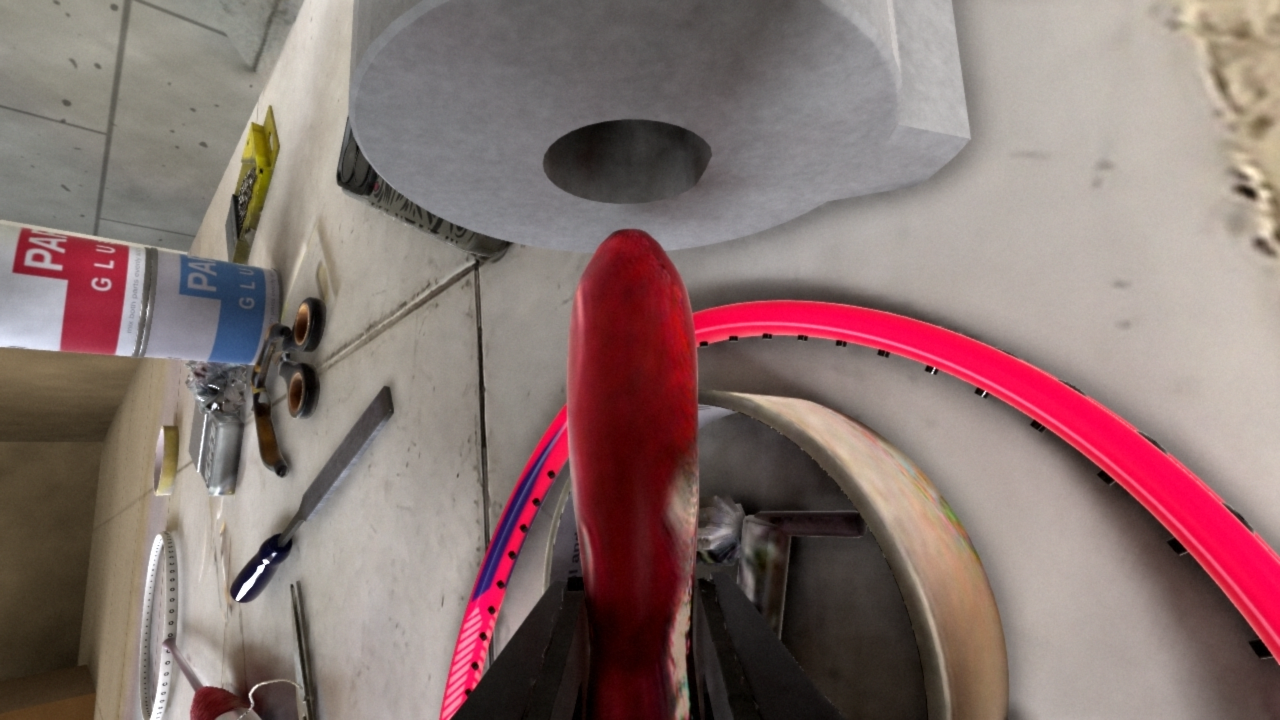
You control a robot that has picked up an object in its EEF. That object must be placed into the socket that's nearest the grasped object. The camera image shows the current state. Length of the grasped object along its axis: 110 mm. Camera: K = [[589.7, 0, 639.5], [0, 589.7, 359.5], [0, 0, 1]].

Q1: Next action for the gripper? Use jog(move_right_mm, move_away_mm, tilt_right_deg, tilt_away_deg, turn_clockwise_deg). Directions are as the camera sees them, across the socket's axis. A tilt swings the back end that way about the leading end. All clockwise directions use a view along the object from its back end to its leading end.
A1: jog(0.3, -5.9, 0, -3, 0)
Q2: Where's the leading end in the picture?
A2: (629, 233)
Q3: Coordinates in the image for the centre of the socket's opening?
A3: (628, 167)
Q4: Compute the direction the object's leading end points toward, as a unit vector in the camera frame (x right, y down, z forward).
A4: [-0.03, -0.99, 0.12]
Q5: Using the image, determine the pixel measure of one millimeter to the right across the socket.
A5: 6.5
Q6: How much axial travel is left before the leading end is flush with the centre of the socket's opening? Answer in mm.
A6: 8.2 mm
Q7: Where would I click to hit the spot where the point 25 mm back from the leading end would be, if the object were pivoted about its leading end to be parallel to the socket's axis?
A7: (634, 388)
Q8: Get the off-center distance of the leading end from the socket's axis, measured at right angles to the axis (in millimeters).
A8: 5.9
